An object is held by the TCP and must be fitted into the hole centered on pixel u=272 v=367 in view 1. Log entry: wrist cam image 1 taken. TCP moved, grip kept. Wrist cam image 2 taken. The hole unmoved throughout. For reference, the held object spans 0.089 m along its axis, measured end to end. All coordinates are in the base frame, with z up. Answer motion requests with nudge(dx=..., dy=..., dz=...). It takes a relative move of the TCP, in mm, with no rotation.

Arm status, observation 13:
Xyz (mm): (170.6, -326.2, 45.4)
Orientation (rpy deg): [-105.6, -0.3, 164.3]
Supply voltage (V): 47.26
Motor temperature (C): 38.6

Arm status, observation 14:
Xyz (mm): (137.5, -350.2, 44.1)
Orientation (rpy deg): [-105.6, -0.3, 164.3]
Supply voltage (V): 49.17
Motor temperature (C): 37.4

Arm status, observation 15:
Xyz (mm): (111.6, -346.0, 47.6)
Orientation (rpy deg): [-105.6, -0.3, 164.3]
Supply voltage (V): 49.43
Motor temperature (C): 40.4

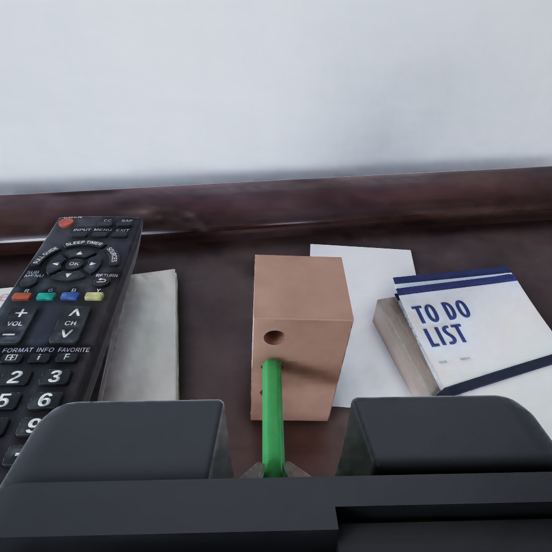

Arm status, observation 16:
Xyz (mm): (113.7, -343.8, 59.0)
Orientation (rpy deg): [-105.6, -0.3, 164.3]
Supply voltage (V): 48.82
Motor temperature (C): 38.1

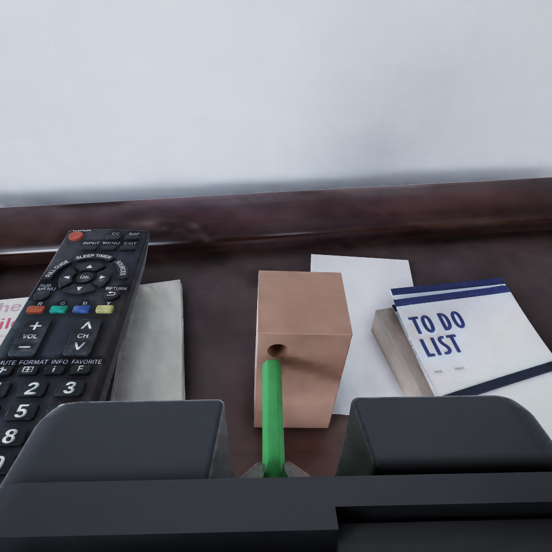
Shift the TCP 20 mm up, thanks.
nudge(dx=0.0, dy=0.0, dz=20.0)
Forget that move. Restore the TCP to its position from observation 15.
nudge(dx=-2.1, dy=-2.2, dz=-11.4)
